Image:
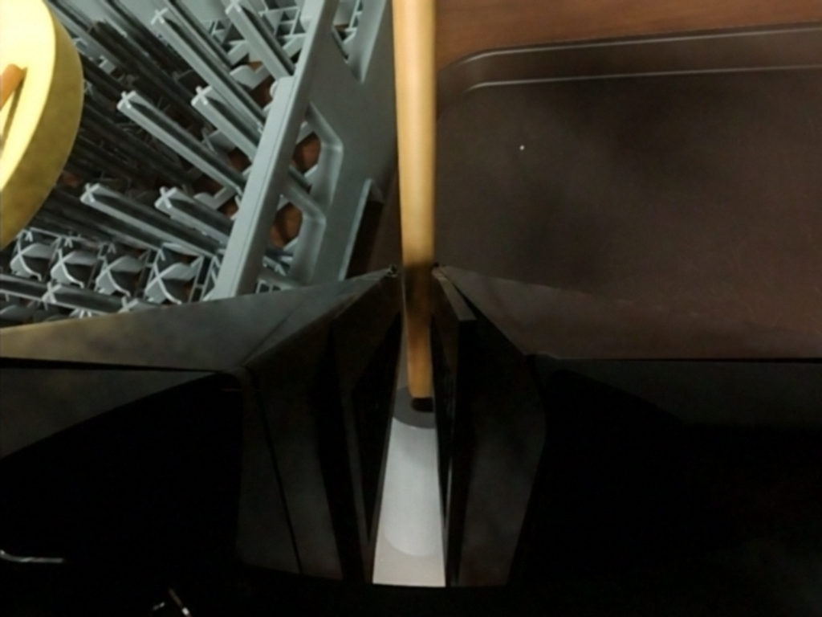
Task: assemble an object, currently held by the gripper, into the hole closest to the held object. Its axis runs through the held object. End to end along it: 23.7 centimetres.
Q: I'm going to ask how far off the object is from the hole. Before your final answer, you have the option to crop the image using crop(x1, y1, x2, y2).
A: crop(310, 300, 480, 470)
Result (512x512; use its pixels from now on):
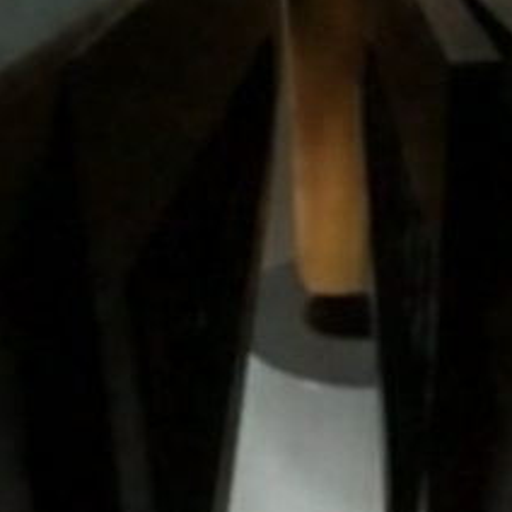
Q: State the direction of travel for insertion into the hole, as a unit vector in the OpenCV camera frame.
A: [-0.04, 0.95, 0.30]
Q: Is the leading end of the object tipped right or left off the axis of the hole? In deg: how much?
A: Right, 3 degrees
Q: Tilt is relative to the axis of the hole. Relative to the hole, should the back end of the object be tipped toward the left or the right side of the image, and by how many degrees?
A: Toward the right side, 3 degrees
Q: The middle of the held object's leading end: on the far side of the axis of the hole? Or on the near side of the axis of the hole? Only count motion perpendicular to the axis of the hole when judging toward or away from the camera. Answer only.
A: Near side
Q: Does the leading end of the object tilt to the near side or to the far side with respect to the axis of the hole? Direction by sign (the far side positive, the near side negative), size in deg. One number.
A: +15
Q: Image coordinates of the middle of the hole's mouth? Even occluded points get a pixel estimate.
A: (348, 314)
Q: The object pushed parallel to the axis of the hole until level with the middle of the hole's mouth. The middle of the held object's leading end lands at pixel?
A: (328, 360)
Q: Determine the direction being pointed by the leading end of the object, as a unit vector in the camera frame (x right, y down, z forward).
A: [0.02, 0.85, 0.53]
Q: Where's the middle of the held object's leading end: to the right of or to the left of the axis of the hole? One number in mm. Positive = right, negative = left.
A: -2
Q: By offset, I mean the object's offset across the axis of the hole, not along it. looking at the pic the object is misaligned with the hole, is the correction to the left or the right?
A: to the right
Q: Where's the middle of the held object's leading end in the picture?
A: (333, 274)
